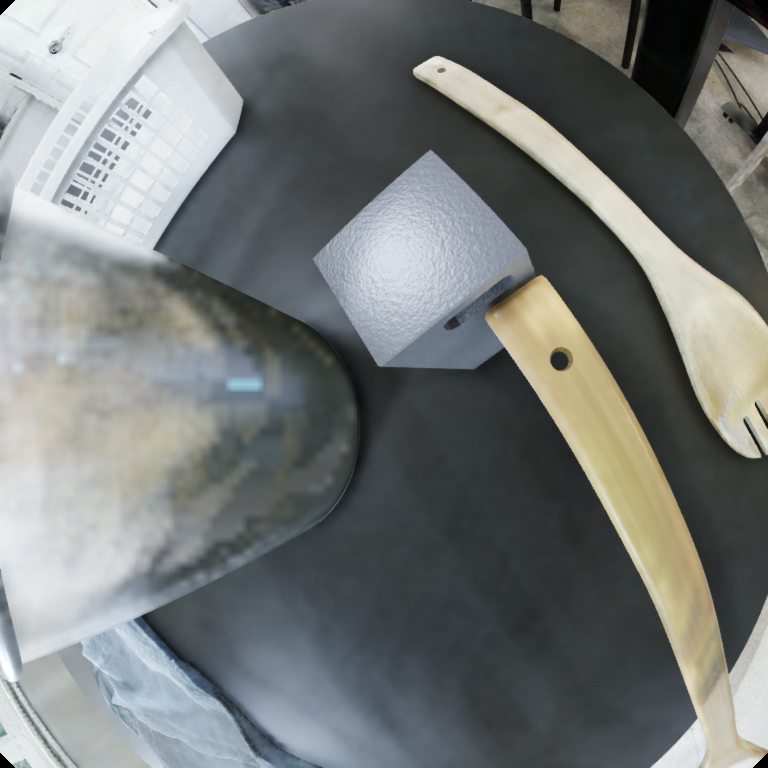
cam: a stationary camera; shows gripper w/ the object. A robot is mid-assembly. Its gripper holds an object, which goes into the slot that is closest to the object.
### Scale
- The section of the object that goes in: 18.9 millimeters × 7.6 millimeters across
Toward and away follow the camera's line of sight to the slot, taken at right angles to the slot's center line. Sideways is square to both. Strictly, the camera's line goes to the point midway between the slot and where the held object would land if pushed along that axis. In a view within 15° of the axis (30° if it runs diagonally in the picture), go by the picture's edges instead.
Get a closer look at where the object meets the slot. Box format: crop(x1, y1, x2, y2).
crop(310, 190, 690, 570)
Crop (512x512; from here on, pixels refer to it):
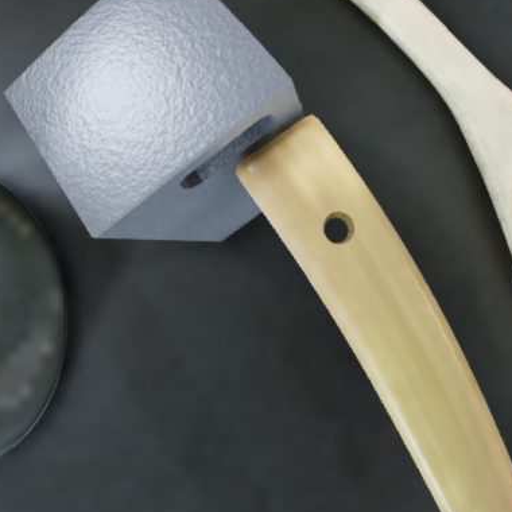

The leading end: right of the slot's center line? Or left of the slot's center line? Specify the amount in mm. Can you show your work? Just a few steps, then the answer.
Leading end at [272, 140], slot at [228, 153]
Gap along the axis ≈ 1.1 mm
Pushed straight in, it lands at [269, 136]
Its miss has a component of 42.5 px right
Scale that way ≈ 5.45 px/mm
Offset = 42.5 / 5.45 = 7.8 mm
=> right, 7.8 mm

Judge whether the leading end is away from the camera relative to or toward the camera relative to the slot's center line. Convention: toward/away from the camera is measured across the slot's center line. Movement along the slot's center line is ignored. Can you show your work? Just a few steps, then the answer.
Leading end at [272, 140], slot at [228, 153]
Gap along the axis ≈ 1.1 mm
Pushed straight in, it lands at [269, 136]
Its miss has a component of 10.8 px away from the camera
Scale that way ≈ 1.5 px/mm
Offset = 10.8 / 1.5 = 7.2 mm
=> away

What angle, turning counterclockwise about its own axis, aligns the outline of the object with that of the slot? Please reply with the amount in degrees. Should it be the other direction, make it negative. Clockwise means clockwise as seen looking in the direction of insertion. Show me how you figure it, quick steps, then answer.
Across its leading end, its midline runs from [232, 168] to [311, 113]
Matched to the slot, that would run from [233, 170] to [311, 111]
So it's rolled about 9° clockwise
=> 9

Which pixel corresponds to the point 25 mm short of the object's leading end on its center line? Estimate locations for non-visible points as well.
[351, 253]

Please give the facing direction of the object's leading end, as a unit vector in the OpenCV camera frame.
[-0.50, -0.83, 0.23]

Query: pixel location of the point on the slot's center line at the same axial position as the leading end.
[232, 157]
